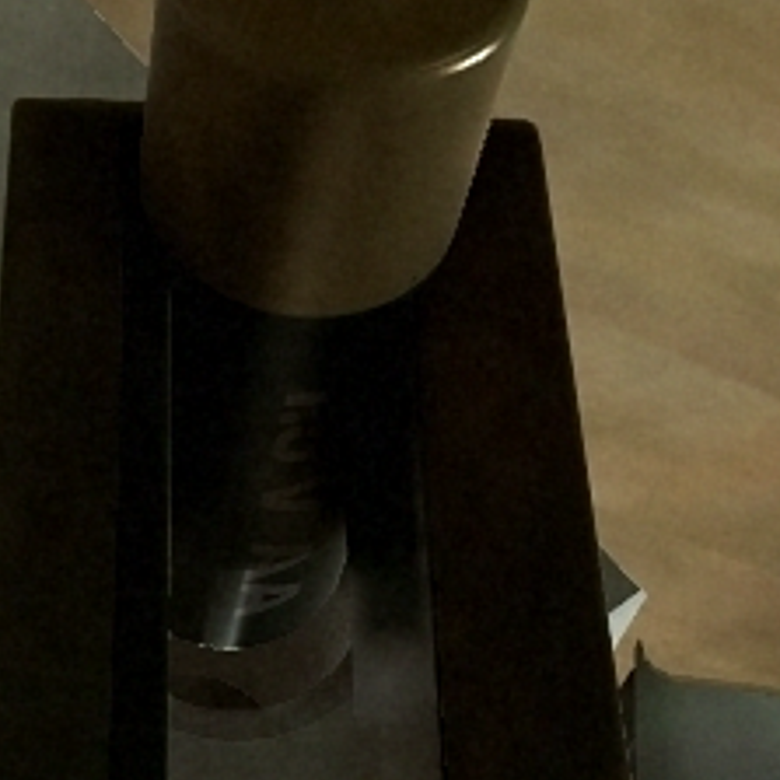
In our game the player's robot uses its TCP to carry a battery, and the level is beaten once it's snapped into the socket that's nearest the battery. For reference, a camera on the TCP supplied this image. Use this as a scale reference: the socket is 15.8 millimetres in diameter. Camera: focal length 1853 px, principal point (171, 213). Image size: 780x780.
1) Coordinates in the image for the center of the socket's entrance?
(228, 581)
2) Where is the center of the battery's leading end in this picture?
(221, 544)
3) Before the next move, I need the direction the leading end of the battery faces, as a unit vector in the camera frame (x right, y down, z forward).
[-0.08, 0.61, 0.79]
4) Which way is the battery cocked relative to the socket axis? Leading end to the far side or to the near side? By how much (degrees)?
1° to the far side
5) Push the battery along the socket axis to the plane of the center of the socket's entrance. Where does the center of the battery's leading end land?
(220, 550)
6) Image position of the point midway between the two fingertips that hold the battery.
(268, 234)
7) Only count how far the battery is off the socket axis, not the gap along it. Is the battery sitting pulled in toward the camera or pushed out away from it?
Pushed out away from the camera, 2 mm.
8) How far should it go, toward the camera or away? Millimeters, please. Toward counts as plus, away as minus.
+2 mm
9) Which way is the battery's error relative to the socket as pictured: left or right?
Left
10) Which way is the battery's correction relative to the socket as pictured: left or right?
Right
